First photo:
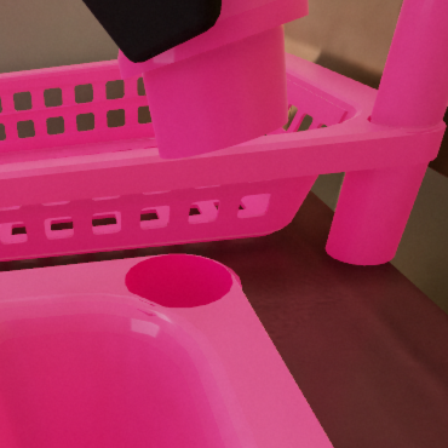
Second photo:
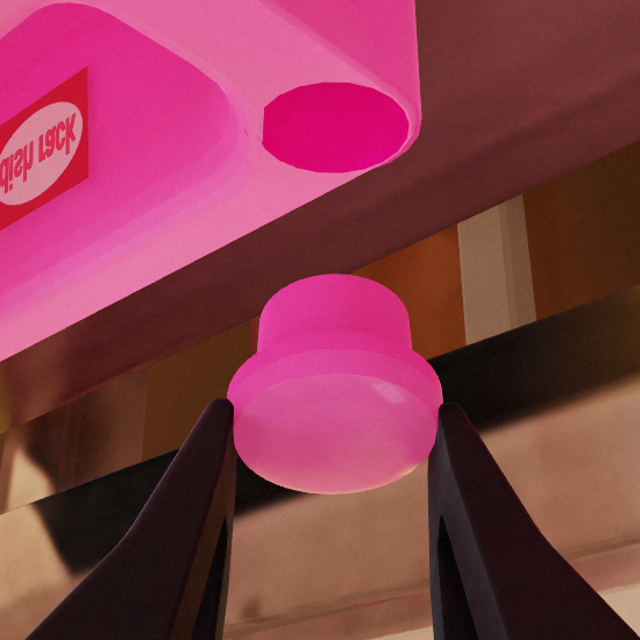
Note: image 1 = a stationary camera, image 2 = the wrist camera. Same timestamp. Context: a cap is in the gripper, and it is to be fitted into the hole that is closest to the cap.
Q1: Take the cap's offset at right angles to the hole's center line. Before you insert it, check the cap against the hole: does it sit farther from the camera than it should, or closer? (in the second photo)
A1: Farther

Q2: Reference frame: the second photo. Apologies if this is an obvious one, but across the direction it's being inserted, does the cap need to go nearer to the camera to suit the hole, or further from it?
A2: nearer

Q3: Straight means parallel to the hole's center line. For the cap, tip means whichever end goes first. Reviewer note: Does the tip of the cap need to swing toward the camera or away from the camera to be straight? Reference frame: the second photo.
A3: The tip needs to swing 16° toward the camera.

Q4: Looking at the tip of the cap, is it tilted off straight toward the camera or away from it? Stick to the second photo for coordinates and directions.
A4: Away
